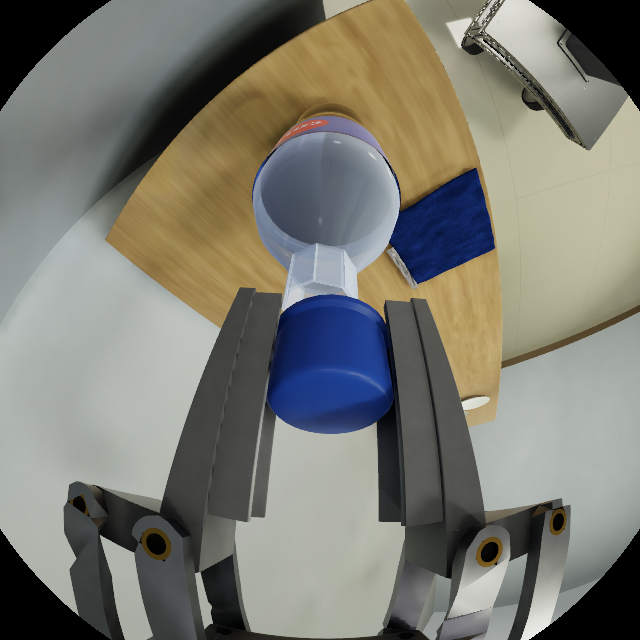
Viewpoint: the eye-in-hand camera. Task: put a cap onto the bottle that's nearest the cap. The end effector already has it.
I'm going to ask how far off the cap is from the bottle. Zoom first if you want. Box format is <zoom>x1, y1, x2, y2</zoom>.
<zoom>170, 190, 460, 480</zoom>
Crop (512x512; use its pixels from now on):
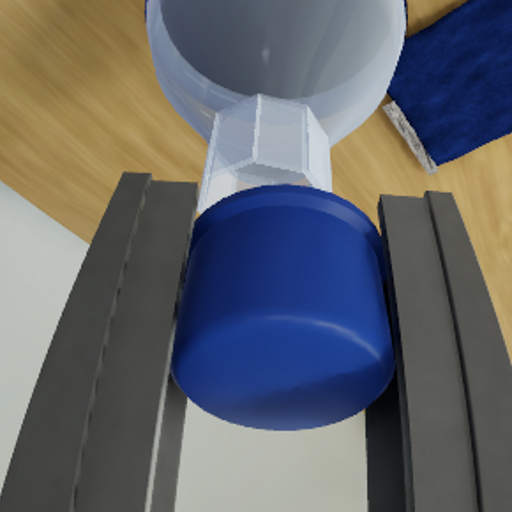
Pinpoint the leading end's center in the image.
[283, 268]
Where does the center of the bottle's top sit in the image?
[262, 206]
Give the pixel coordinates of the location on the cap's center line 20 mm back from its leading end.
[281, 371]
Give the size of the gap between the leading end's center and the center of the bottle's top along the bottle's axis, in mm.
18.9 mm
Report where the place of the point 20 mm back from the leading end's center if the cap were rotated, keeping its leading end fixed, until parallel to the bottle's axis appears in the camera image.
[279, 383]
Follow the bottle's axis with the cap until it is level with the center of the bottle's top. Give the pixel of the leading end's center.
[286, 184]
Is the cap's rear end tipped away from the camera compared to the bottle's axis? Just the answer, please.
no
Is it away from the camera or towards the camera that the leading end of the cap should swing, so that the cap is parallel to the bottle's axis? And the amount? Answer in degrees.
towards, 12°
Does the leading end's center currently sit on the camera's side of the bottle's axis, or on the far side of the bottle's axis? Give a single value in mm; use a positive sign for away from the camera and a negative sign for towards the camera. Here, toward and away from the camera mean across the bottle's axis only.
-7.0
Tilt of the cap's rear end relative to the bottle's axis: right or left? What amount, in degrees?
0°
